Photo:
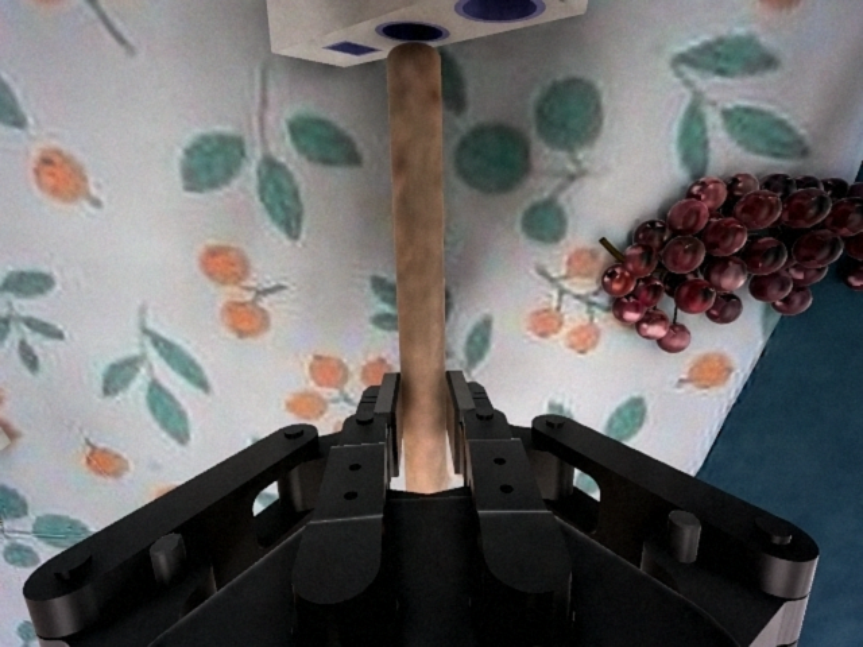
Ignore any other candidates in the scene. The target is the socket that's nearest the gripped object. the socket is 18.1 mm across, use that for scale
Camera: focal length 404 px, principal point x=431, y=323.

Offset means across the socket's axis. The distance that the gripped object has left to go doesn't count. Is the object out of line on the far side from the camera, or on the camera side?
On the far side from the camera, 5.6 mm.

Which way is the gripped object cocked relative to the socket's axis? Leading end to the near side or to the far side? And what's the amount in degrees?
far side, 8°

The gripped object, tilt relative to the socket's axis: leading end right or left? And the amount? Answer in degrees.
left, 3°

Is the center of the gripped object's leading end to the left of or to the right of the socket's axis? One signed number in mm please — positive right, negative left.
+0.2

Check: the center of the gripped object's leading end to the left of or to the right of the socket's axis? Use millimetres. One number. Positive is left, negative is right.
-0.2

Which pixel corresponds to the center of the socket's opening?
x=412, y=32

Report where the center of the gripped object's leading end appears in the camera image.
x=413, y=45

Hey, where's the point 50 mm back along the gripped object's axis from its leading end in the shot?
x=418, y=211

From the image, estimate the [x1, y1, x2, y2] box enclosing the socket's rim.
[381, 23, 442, 40]

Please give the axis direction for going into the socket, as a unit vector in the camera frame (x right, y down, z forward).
[0.04, -0.92, -0.38]

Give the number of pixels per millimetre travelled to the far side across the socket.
1.0

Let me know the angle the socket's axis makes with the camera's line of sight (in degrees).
77°

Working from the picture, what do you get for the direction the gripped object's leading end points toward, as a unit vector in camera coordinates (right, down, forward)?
[-0.02, -0.97, -0.25]

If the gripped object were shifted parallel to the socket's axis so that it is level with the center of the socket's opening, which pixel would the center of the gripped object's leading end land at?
x=413, y=37

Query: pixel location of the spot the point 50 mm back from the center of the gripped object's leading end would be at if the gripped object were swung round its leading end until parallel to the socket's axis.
x=410, y=210
